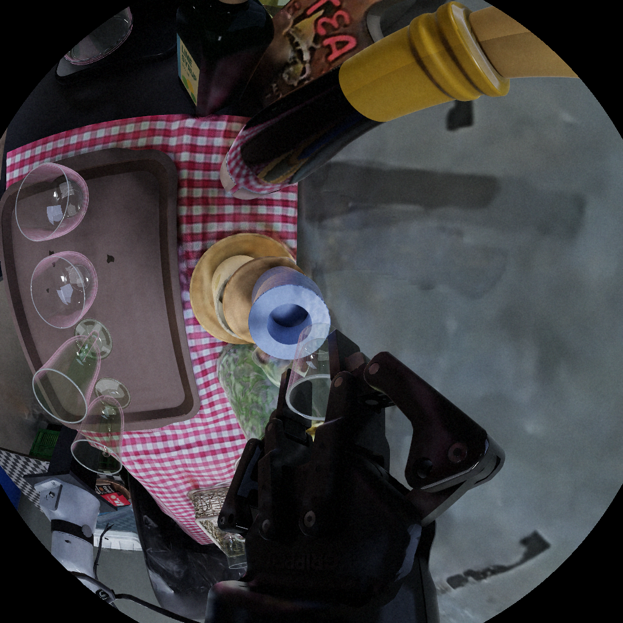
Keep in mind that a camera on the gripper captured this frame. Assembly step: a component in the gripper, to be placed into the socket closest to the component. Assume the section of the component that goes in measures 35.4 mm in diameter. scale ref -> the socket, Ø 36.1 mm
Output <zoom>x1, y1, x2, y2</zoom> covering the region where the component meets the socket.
<zoom>260, 280, 410, 430</zoom>
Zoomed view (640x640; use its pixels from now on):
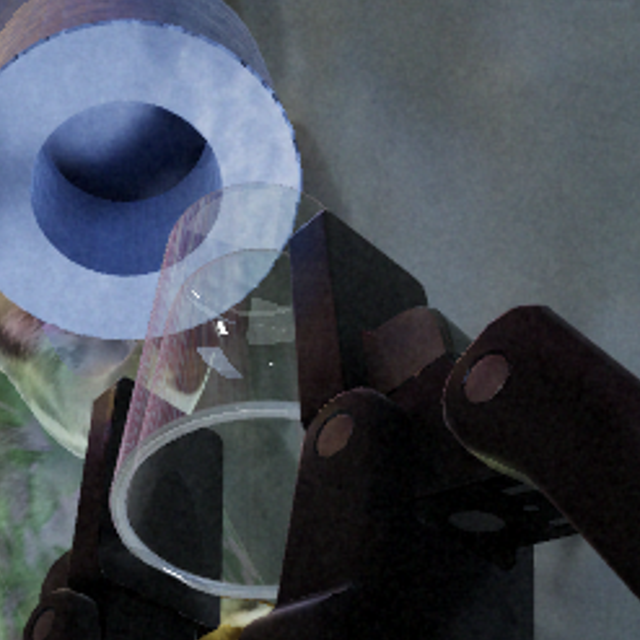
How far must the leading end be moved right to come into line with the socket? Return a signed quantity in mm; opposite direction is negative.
-21.4
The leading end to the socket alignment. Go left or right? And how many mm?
Left, 21.4 mm
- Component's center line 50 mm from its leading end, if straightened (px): (303, 437)
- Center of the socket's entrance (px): (126, 192)
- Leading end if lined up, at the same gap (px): (127, 253)
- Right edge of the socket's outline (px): (222, 179)
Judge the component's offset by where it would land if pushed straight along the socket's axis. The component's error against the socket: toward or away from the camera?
Away
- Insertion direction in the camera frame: [-0.09, -0.37, 0.93]
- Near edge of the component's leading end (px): (248, 177)
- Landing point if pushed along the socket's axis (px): (241, 192)
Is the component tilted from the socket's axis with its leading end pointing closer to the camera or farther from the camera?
Closer
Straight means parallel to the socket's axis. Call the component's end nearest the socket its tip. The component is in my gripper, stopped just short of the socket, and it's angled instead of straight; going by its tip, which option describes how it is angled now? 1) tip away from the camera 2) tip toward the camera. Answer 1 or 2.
2
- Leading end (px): (256, 253)
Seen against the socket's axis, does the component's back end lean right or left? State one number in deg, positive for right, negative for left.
-6.7
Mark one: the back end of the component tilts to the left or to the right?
left
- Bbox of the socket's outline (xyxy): [29, 100, 222, 276]
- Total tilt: 10.0 deg
